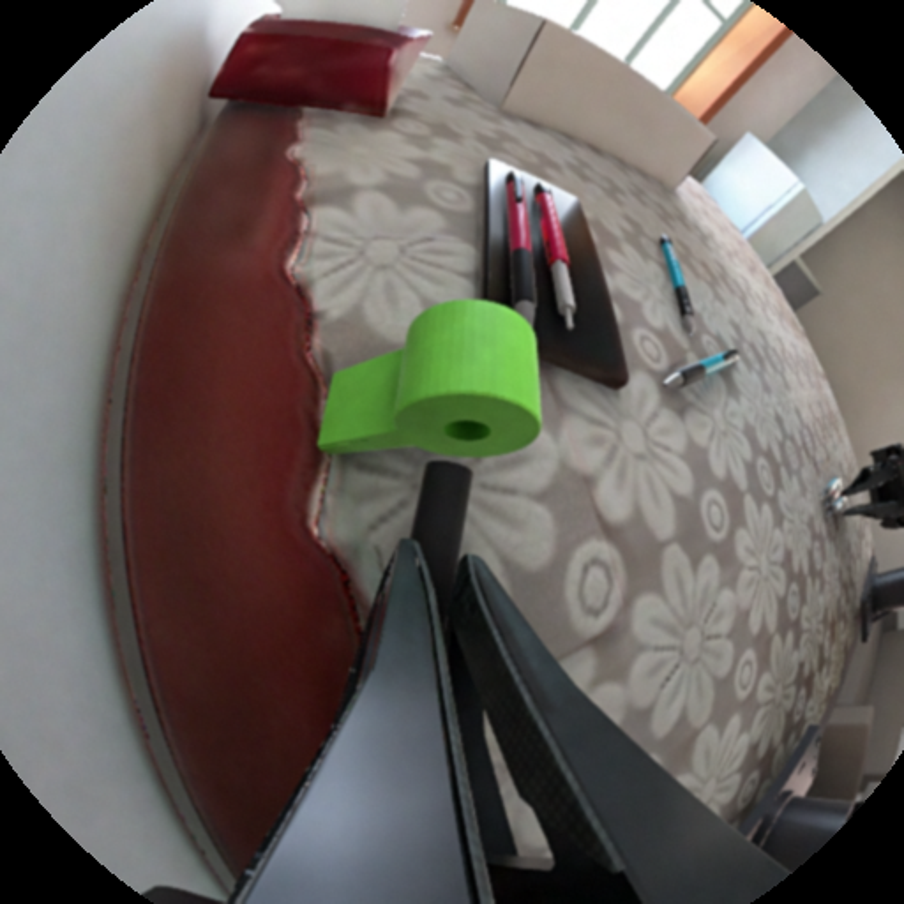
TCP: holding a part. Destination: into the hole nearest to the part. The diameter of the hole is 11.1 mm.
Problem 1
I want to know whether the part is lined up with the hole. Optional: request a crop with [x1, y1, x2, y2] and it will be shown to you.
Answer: [290, 320, 600, 630]
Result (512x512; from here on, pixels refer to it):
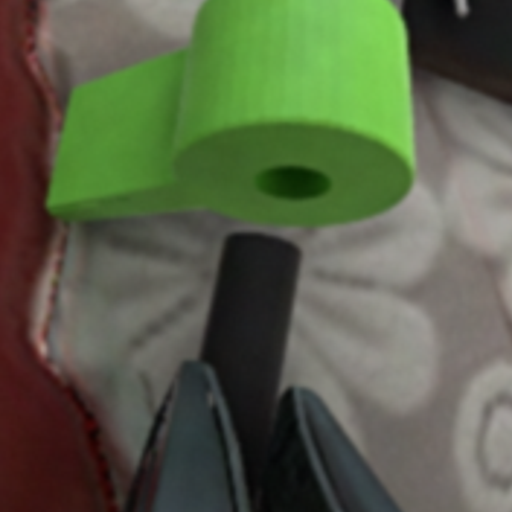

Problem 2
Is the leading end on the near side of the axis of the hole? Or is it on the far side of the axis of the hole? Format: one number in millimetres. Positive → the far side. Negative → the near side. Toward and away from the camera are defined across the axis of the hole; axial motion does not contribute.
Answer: -6

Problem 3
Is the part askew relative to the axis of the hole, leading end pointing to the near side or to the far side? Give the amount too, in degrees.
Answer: Far side, 1 degree

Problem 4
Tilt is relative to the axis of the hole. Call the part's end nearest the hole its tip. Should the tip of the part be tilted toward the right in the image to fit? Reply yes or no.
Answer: no

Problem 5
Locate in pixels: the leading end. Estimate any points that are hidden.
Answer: [262, 247]

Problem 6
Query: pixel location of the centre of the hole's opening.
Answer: [292, 183]

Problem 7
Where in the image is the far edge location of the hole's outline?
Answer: [291, 199]

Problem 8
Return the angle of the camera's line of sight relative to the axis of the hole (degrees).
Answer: 65 degrees

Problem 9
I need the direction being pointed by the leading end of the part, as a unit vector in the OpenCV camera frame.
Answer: [0.17, -0.91, 0.38]

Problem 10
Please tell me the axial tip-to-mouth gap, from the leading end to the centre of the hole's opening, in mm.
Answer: 12 mm

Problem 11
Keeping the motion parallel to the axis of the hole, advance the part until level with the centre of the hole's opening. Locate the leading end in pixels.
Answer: [268, 164]

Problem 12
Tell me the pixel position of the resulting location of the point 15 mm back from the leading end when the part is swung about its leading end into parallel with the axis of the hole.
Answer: [255, 366]
